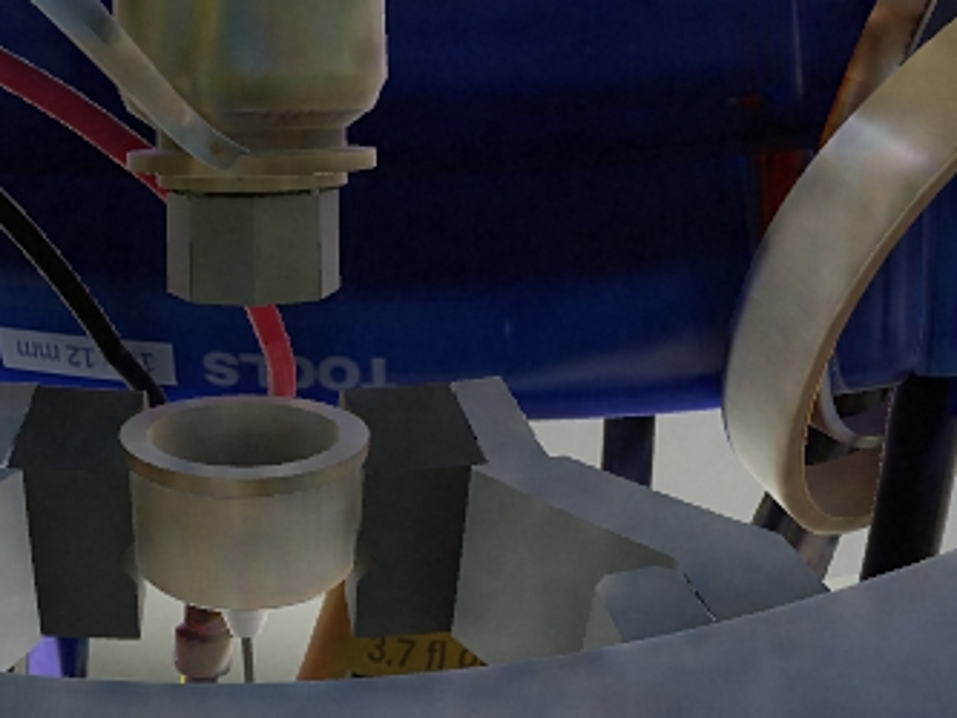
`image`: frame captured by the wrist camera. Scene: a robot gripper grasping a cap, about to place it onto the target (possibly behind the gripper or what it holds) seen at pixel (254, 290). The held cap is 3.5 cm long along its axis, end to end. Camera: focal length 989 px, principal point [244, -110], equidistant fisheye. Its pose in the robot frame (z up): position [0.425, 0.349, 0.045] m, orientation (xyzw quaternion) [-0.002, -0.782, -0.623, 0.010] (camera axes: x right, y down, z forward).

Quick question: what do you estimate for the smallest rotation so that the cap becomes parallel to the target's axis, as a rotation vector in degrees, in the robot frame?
[2, -1, 0]
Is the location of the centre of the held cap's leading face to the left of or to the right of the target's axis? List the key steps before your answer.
Leading end at [244, 432], target at [254, 290]
Gap along the axis ≈ 11.3 mm
Pushed straight on, it lands at [241, 297]
Its miss has a component of 12.3 px left
Scale that way ≈ 12.65 px/mm
Offset = 12.3 / 12.65 = 1.0 mm
=> Left
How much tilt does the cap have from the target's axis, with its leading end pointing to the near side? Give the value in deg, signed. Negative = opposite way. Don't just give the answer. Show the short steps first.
Leading end at [244, 432]
20 mm back along its center line: [245, 637]
If it were straight, that would be at [248, 641]
The difference has a component of 3.6 px to the far side
At about 5.55 px/mm, that's 3.6 / 5.55 = 0.6 mm
Its back end leans asin(0.6 / 20) = 2° that way, so its leading end points to the near side
=> 2
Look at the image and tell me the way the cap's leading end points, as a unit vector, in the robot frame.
[-0.01, -0.03, -1.00]
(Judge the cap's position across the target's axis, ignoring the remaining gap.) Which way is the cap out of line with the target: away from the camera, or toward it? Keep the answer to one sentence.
It is out of line toward the camera.
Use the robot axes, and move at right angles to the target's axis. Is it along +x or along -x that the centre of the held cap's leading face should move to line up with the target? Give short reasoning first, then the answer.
Move right ≈ 1.0 mm, along [-1.00, -0.01, 0.00]
Move to the far side ≈ 3.0 mm, along [-0.01, 1.00, 0.00]
x: 1.0 × -1.0 + 3.0 × -0.01 = -1.0 mm
=> -x
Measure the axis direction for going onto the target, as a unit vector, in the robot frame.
[0.00, 0.00, -1.00]
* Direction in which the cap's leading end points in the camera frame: [0.00, -0.98, 0.19]
